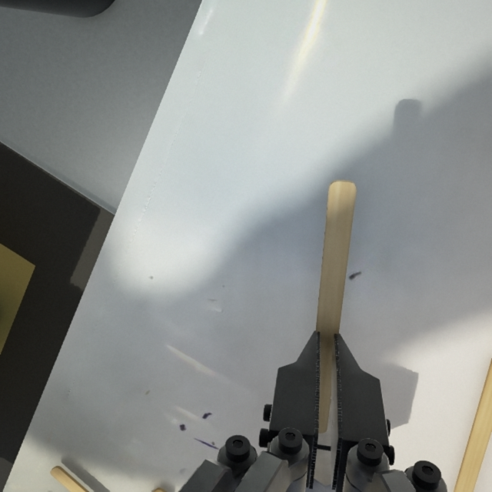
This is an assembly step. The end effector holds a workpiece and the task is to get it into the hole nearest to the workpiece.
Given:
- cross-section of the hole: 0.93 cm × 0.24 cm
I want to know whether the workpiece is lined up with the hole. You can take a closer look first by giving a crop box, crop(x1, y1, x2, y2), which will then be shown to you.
crop(260, 370, 370, 480)
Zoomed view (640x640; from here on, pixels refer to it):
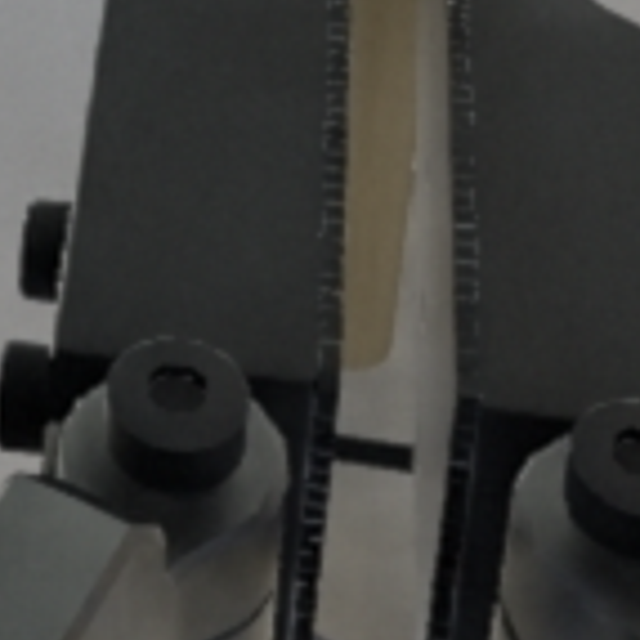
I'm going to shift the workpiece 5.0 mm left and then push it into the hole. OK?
Not yet. That move goes the wrong way. Tilt the workpiece's rear end 5.2 deg away from the camera, pivoting on its leading end. Move the workpiece 5.0 mm right. Then push it straight in.
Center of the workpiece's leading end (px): (329, 358)
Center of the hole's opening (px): (385, 455)
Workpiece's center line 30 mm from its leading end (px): (362, 50)
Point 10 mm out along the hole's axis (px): (399, 351)
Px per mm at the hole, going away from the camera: 10.2
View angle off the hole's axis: 45.4 deg
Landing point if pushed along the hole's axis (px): (319, 437)
